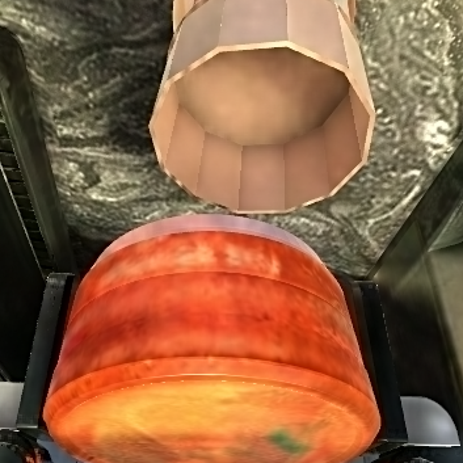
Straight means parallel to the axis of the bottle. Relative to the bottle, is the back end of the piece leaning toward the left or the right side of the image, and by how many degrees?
Toward the right side, 6 degrees
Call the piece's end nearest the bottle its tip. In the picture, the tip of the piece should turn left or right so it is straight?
right
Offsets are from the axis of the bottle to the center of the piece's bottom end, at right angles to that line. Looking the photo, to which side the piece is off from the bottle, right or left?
Left
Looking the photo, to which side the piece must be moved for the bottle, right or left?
Right
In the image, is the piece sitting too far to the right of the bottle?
No
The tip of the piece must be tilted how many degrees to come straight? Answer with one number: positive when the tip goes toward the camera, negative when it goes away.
+4°
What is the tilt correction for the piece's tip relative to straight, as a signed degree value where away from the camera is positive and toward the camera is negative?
-4°
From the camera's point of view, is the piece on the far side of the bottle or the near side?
The far side
